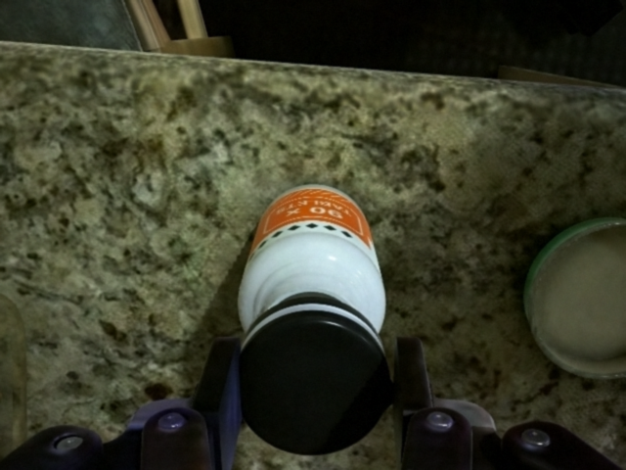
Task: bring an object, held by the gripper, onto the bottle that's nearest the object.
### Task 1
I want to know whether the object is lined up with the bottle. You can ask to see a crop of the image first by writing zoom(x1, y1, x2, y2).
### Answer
zoom(190, 200, 460, 470)
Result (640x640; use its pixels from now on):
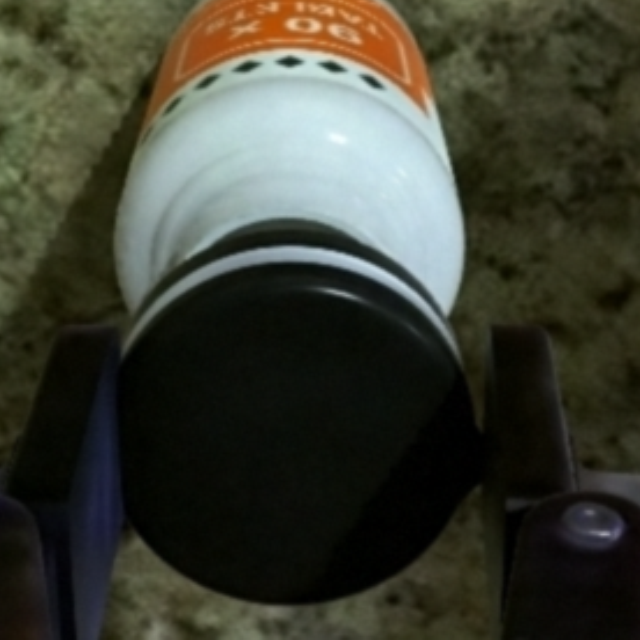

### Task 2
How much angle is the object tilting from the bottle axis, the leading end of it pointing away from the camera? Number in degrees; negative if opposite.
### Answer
0.4

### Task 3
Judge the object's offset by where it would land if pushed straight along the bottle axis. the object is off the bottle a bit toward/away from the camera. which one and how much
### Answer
toward, 2.4 mm

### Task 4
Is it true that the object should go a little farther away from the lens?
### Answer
Yes

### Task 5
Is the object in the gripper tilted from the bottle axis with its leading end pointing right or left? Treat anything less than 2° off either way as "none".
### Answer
none

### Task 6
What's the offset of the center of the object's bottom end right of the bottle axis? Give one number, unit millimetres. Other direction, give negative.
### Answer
0.4
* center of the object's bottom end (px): (289, 389)
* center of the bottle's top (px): (287, 323)
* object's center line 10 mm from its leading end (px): (290, 432)
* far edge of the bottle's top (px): (285, 433)
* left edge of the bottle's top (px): (164, 320)
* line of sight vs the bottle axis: 25.2°
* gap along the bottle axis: 22.9 mm
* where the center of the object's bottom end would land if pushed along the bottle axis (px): (290, 306)
